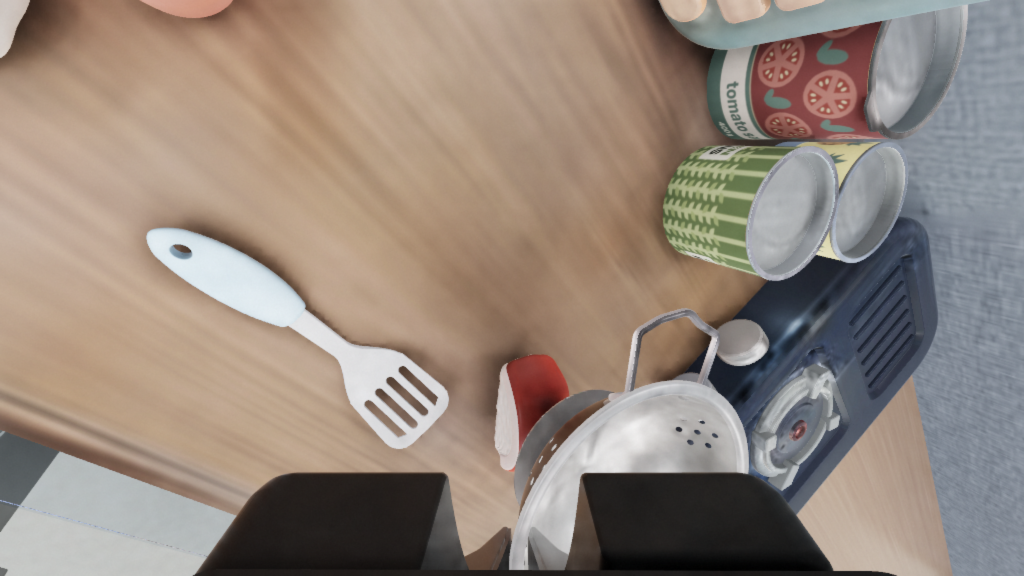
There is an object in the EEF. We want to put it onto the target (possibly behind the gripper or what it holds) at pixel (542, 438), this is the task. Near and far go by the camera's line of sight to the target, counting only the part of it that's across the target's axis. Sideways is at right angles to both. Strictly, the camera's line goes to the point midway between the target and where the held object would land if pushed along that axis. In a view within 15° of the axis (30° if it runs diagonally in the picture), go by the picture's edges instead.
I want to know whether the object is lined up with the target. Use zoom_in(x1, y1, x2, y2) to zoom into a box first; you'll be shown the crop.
zoom_in(490, 350, 690, 550)
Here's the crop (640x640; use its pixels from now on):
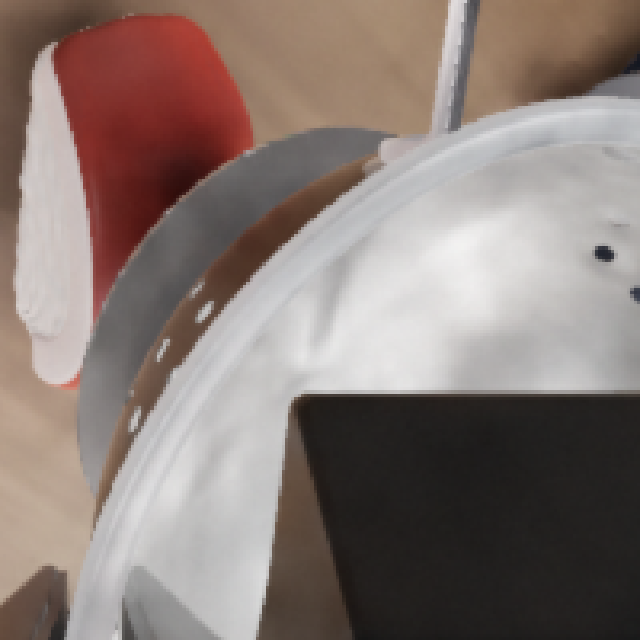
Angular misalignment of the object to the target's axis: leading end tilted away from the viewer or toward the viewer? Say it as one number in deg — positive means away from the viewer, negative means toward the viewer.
5
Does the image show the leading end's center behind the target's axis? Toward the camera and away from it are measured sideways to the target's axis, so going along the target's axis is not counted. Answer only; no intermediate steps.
no
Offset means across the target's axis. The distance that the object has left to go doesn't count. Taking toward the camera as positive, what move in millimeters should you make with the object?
-2 mm
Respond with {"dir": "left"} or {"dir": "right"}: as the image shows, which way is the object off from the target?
{"dir": "right"}
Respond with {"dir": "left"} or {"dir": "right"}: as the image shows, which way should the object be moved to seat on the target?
{"dir": "left"}
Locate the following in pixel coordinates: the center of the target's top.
[168, 283]
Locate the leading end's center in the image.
[288, 347]
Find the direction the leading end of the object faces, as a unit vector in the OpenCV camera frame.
[-0.42, -0.20, 0.88]
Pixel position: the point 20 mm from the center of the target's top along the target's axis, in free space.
[244, 376]
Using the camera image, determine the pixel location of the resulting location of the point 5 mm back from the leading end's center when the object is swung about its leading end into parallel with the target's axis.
[310, 372]
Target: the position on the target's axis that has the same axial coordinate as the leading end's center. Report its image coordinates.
[257, 391]
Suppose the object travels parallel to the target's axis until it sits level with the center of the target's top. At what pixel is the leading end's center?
[196, 243]
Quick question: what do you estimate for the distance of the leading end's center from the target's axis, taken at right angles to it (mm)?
7 mm
